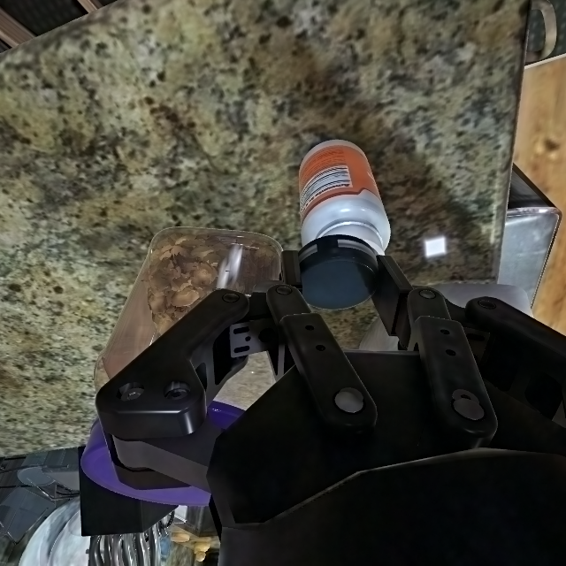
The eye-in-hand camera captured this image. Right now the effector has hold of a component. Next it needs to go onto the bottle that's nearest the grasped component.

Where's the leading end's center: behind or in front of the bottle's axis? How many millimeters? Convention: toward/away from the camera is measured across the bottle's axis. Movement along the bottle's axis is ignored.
13.8 mm in front
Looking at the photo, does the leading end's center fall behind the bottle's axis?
no
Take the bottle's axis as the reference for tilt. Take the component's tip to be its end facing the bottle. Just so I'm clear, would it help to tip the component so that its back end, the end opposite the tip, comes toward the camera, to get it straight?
Yes
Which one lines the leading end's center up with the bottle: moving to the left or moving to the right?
right
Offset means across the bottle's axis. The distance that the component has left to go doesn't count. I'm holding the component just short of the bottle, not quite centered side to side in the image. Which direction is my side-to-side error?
Leftward.
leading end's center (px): (334, 263)
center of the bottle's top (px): (350, 266)
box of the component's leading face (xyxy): [293, 233, 375, 289]
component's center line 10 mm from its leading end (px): (336, 279)
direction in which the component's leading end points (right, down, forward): [0.00, -0.77, 0.64]
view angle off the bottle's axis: 42°
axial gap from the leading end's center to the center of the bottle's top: 11.9 mm
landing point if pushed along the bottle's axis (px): (332, 248)
